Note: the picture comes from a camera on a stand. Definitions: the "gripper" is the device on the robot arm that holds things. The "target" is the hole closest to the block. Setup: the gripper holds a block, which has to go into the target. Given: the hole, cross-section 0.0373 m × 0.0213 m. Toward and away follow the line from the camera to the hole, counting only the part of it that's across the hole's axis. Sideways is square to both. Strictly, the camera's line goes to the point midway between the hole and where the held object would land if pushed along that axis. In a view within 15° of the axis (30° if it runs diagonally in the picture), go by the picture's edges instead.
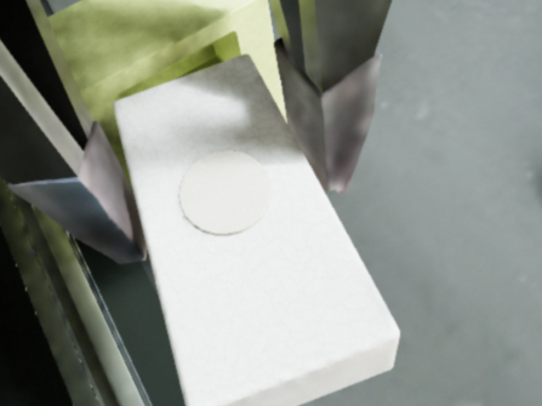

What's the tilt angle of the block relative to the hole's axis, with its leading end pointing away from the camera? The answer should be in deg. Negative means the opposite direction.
-1

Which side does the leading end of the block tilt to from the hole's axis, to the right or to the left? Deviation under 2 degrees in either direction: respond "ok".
Right

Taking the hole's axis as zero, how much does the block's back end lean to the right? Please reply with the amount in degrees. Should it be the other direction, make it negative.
-15

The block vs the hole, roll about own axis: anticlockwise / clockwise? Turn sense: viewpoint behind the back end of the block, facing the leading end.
Anticlockwise

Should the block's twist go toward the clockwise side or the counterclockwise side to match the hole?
clockwise

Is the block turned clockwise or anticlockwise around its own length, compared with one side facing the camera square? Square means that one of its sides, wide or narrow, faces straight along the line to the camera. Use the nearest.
Clockwise

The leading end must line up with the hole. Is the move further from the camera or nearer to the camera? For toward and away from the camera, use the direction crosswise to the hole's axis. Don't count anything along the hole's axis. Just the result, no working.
Further

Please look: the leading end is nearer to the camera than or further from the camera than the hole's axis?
Nearer

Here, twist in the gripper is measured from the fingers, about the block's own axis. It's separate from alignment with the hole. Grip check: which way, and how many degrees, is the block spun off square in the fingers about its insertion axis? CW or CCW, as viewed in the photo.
CW 2°

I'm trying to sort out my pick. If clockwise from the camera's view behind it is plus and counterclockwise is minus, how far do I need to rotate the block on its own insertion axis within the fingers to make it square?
-2°
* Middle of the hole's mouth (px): [185, 90]
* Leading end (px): [188, 100]
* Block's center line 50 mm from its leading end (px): [258, 282]
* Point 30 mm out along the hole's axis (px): [247, 159]
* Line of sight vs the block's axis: 49 degrees
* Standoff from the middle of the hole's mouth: 6 mm
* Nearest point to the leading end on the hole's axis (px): [196, 102]
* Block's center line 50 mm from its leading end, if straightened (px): [312, 241]
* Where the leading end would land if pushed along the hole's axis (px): [177, 88]
